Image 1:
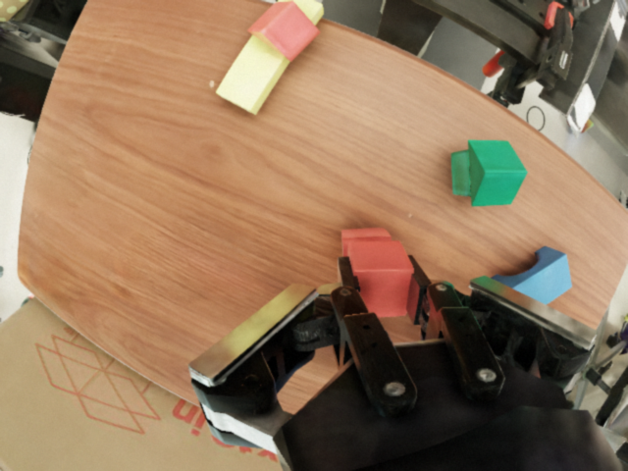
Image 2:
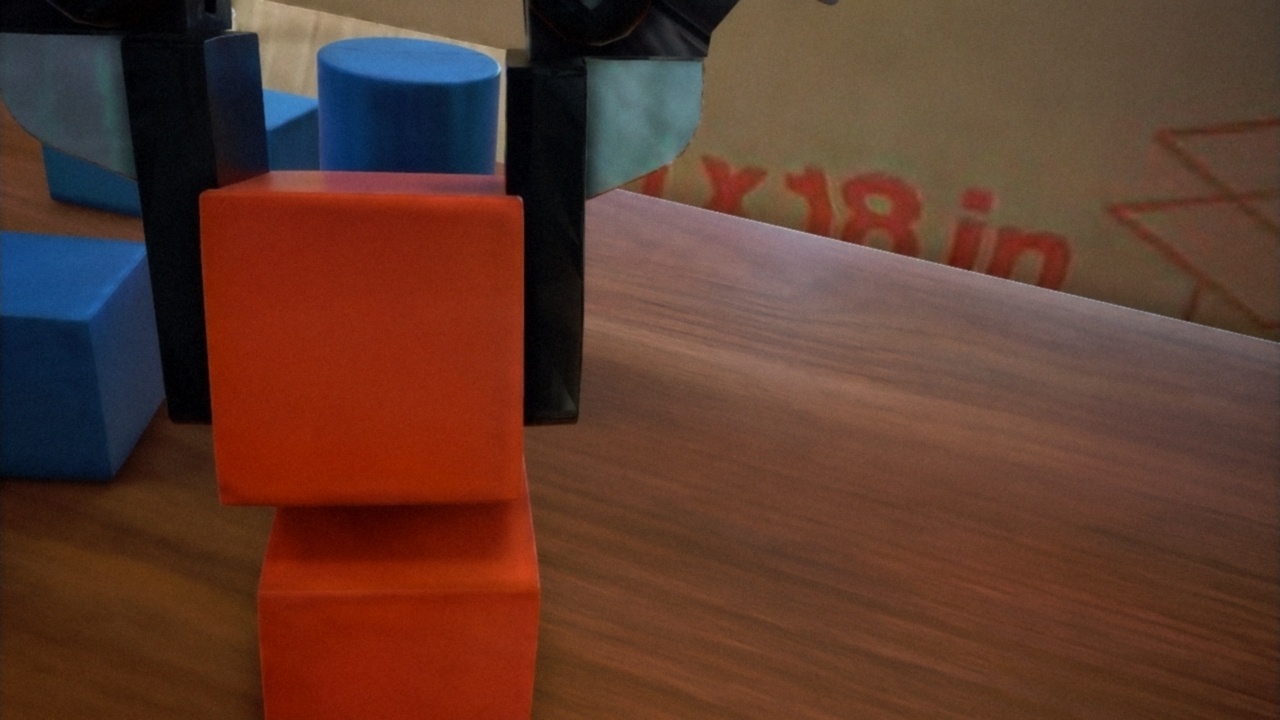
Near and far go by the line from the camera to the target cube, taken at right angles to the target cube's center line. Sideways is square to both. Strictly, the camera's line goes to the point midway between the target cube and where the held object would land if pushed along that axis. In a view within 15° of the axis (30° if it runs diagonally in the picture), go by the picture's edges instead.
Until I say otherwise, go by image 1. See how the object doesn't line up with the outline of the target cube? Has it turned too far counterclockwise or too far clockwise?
clockwise
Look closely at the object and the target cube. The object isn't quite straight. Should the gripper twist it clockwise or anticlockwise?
anticlockwise
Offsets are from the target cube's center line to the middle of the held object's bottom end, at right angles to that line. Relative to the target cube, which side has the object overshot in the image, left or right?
Right
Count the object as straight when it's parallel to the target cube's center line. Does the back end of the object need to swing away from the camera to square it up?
No
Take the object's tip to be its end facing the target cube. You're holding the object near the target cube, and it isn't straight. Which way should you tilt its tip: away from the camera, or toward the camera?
away
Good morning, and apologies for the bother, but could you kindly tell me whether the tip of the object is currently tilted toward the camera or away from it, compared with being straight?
Toward
